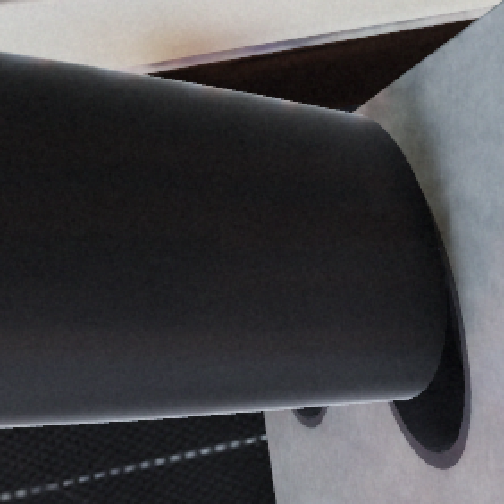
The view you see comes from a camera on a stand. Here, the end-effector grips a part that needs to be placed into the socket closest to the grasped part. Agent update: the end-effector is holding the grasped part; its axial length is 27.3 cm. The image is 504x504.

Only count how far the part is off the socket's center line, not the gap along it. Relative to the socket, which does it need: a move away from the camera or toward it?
away
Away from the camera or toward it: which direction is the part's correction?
Away from the camera.
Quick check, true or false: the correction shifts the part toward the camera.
False
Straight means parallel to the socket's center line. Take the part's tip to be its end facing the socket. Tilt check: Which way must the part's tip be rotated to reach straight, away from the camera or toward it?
The tip must be rotated 11° toward the camera.
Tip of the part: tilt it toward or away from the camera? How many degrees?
Toward, 11°
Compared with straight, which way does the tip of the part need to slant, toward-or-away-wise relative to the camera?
Toward the camera
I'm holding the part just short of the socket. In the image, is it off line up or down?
up
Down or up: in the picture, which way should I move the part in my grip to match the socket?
down
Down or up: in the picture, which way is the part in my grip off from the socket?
up
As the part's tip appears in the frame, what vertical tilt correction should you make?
Tip tilted up
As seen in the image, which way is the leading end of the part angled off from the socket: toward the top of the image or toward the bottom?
bottom
